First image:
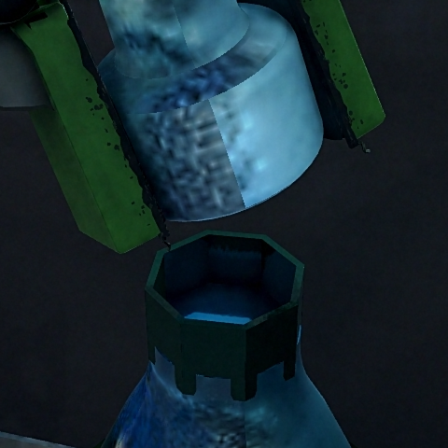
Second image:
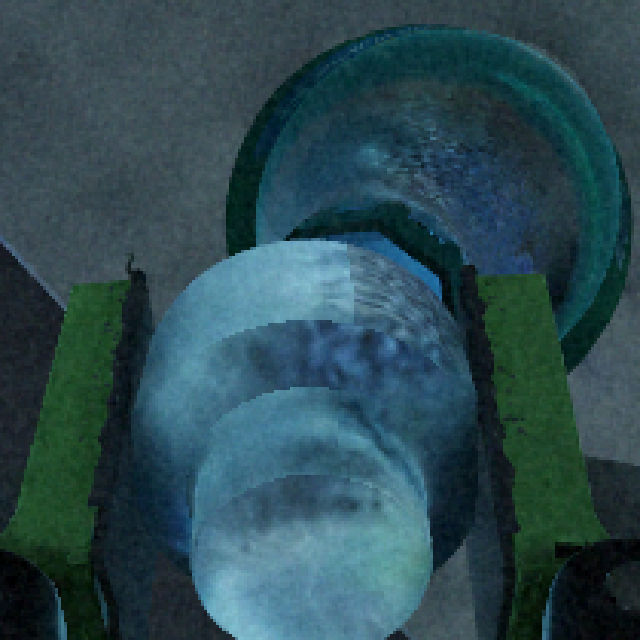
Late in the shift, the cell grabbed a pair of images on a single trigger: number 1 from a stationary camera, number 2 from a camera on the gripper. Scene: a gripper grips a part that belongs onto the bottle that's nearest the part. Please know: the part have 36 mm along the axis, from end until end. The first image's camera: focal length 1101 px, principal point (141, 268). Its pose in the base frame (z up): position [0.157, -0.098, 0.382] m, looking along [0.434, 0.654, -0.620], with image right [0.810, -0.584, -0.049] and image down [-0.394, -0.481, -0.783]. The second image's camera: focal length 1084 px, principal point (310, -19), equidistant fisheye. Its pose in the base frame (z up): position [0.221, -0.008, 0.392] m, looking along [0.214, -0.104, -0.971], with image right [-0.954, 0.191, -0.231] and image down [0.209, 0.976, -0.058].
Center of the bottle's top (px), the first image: (225, 277)
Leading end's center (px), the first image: (222, 160)
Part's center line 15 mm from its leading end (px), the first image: (195, 83)
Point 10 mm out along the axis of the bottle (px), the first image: (224, 232)
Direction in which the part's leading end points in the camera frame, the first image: [0.32, 0.76, 0.57]
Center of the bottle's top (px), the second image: (350, 325)
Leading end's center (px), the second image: (307, 385)
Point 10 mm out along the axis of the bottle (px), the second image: (334, 346)
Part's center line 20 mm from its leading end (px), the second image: (309, 478)
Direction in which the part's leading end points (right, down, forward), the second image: [-0.01, -0.08, 1.00]
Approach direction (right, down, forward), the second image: [0.23, 0.06, 0.97]
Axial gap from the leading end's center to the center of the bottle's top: 25 mm
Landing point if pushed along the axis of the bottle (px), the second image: (352, 329)
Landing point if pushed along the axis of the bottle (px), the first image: (222, 275)
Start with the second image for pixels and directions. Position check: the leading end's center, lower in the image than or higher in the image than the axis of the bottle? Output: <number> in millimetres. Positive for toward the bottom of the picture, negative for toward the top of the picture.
0
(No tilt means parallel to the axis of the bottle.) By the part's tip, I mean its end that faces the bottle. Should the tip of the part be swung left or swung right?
It should be swung right.
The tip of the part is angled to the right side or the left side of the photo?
It is angled to the left side.
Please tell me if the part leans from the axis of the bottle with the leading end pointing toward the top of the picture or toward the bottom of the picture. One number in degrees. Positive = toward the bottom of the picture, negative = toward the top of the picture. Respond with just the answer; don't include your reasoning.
-8
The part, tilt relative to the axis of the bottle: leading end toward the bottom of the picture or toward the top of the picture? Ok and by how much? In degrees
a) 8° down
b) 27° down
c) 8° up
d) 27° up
c
